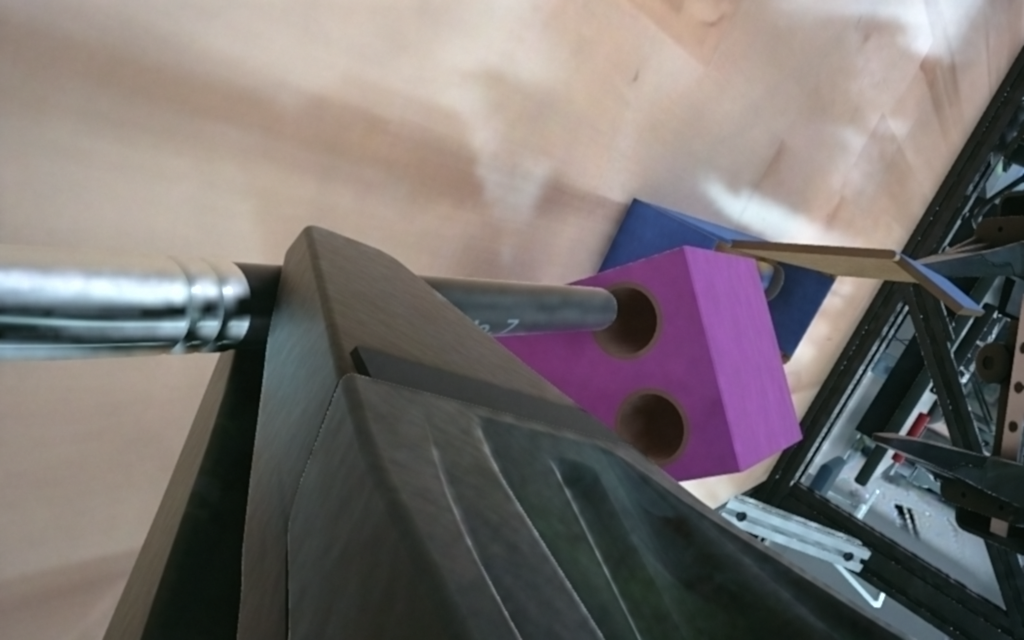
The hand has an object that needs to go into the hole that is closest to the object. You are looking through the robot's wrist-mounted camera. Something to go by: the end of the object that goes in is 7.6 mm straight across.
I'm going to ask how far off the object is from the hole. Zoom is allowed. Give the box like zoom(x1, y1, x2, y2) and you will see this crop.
zoom(510, 170, 790, 450)
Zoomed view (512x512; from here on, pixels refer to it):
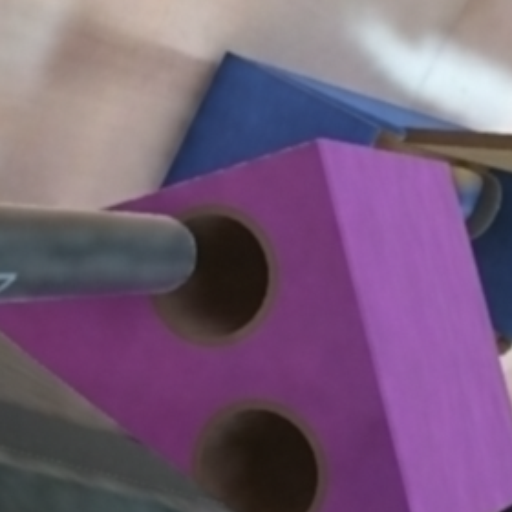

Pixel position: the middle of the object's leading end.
[168, 254]

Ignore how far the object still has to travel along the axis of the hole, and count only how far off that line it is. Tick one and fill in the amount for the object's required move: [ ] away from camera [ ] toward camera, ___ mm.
Away from camera, 3.5 mm

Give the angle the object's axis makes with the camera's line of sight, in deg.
24.2°

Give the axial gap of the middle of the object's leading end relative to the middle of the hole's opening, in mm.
17.4 mm

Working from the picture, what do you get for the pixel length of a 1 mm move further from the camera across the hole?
8.7

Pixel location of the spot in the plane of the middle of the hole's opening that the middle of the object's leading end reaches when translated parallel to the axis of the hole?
[241, 254]

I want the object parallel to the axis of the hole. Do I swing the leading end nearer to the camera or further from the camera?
Nearer

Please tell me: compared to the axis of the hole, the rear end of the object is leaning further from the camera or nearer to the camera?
Nearer

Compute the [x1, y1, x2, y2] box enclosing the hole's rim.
[155, 214, 268, 337]

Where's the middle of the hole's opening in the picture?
[210, 275]

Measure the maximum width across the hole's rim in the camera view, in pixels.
124 px

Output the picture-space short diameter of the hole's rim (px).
113 px

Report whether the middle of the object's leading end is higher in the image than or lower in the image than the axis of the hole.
Higher

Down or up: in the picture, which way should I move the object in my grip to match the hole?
down

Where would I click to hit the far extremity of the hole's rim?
[155, 275]
